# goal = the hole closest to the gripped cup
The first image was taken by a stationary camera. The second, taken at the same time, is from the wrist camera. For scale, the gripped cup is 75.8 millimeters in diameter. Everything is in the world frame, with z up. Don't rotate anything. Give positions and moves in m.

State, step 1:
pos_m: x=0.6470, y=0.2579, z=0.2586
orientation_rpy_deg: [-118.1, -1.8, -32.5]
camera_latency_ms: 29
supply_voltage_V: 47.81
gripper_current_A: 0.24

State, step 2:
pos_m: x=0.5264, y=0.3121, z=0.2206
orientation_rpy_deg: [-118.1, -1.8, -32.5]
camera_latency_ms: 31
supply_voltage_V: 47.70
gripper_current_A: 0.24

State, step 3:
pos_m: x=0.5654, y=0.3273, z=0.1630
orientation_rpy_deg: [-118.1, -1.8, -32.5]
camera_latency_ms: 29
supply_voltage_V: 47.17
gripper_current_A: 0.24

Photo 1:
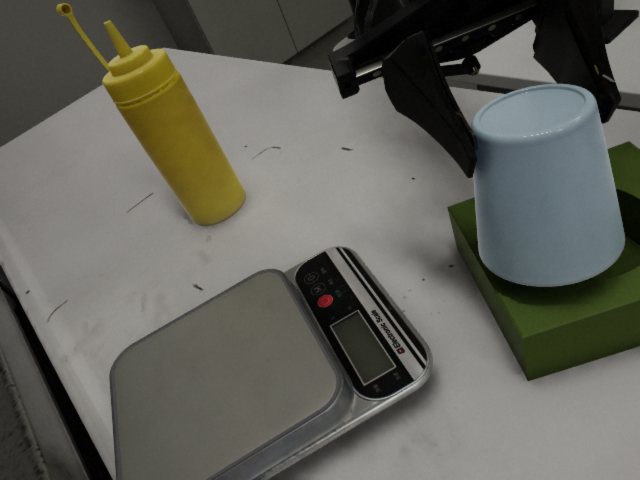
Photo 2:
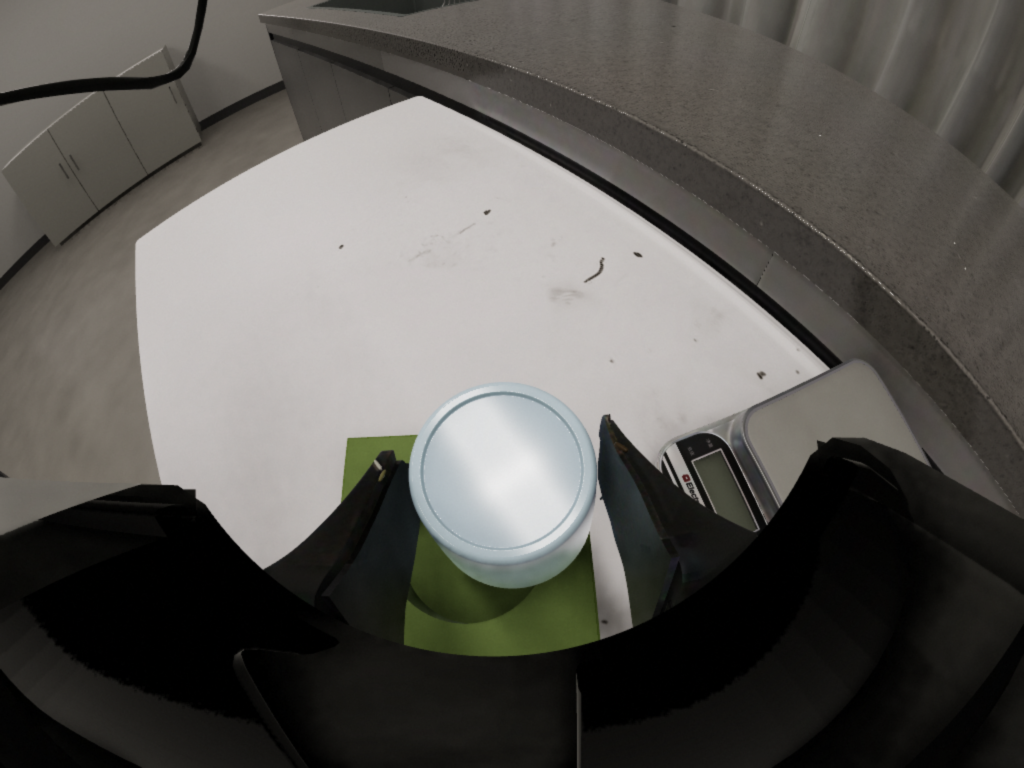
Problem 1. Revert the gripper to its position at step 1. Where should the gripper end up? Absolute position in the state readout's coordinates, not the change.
x=0.6470, y=0.2579, z=0.2586

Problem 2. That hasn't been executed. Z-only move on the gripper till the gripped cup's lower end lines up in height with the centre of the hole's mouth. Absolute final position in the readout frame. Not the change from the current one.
x=0.5654, y=0.3273, z=0.1503
